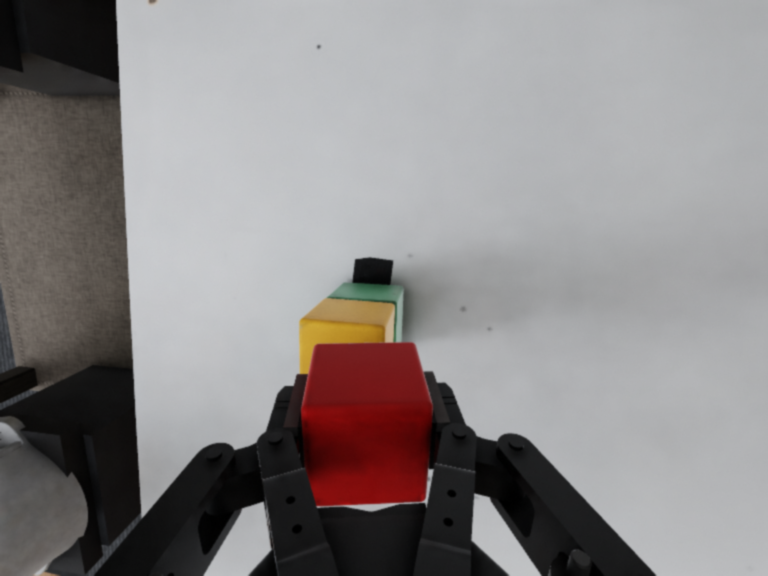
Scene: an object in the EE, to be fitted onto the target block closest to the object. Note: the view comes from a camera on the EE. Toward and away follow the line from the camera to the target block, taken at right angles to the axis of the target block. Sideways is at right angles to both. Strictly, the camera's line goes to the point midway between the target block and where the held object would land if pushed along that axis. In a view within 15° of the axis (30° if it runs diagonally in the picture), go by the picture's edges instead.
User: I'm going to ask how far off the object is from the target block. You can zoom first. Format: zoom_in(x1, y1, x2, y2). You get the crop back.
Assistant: zoom_in(220, 250, 510, 540)
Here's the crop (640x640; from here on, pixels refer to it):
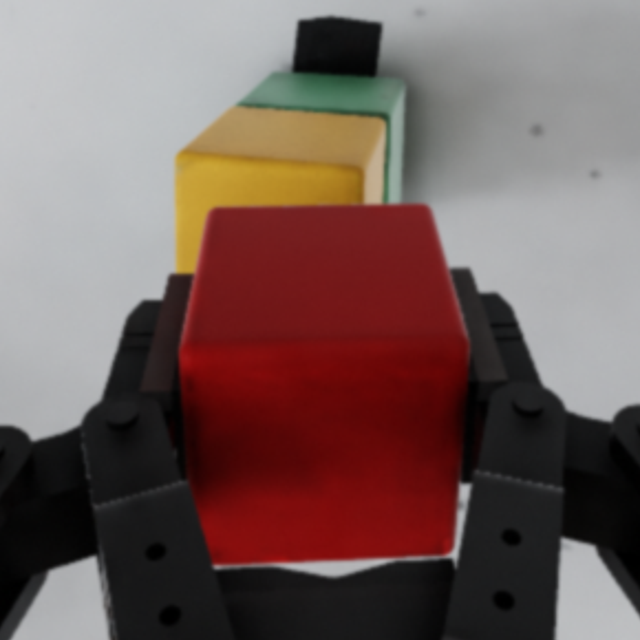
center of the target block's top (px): [265, 252]
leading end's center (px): [320, 297]
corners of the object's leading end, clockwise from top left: [207, 203], [431, 199], [421, 382], [217, 388]
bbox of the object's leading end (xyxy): [207, 199, 431, 388]
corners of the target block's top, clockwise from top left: [172, 153], [363, 170], [355, 348], [174, 328]
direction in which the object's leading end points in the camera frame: [-0.06, -0.36, 0.93]
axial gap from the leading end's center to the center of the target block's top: 23 mm
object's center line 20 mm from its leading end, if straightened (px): [301, 344]
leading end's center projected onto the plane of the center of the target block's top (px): [337, 254]
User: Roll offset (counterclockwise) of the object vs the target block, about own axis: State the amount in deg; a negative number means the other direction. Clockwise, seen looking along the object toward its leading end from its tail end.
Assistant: 1.1
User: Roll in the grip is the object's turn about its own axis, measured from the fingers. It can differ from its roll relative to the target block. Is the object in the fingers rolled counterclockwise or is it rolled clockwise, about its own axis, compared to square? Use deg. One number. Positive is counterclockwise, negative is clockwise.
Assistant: 0.2
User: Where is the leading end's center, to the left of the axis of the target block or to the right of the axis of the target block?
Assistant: right
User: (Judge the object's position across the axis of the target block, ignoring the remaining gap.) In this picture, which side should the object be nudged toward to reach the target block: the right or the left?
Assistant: It should be nudged toward the left.
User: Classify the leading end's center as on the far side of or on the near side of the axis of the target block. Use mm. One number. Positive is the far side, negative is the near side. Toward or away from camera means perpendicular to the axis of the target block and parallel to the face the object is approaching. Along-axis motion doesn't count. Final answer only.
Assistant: -8
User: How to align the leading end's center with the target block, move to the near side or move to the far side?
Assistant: far side
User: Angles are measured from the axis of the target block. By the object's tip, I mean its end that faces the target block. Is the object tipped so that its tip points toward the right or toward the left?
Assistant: Its tip points toward the left.
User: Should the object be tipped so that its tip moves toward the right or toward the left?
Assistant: Its tip should move toward the right.
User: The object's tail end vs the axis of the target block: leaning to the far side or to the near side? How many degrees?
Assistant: 2.3 degrees to the far side
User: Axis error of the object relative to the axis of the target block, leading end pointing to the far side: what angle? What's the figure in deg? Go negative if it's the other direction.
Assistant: -2.3
